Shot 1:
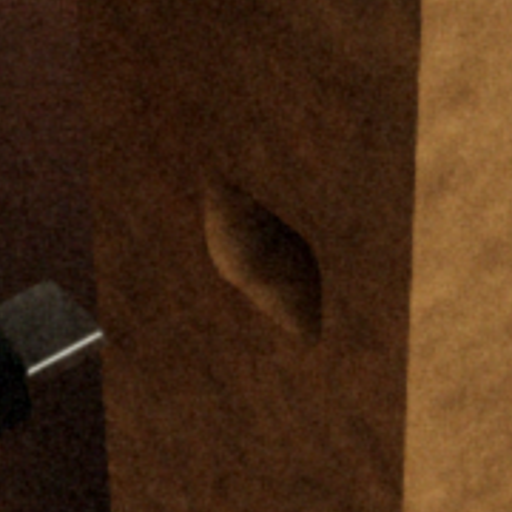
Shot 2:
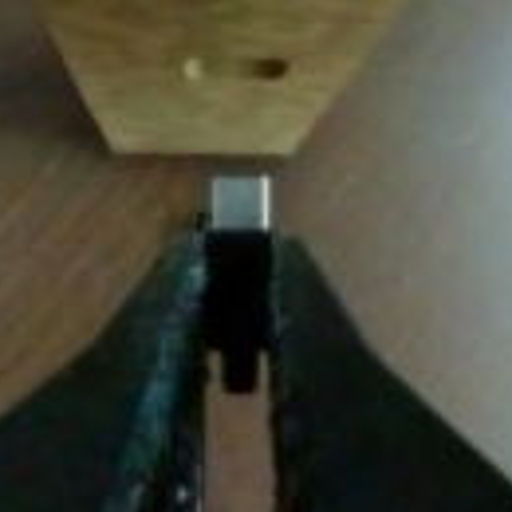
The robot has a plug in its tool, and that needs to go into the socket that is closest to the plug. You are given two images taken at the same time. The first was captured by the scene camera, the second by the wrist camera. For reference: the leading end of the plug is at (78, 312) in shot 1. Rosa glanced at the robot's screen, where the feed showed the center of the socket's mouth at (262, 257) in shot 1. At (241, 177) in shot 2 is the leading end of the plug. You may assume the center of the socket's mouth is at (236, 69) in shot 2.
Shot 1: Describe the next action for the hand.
Tilt the plug's back end 4° toward the top of the picture and 4° nearer to the camera, pivoting on its leading end. Twist it 2° anticlockwise, as seen from its back end. Shift the plug 2.2 mm toward the bottom of the picture and 2.7 mm further from the camera. Then slide it straight in.
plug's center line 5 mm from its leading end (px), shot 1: (21, 343)
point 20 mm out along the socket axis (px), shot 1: (50, 356)
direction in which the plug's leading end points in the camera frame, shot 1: [0.73, -0.43, 0.53]
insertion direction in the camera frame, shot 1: [0.72, -0.36, 0.59]
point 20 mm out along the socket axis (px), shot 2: (236, 197)
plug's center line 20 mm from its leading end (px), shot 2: (240, 314)
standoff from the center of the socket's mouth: 17.6 mm
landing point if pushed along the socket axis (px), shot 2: (240, 62)
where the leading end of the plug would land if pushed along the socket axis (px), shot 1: (264, 226)
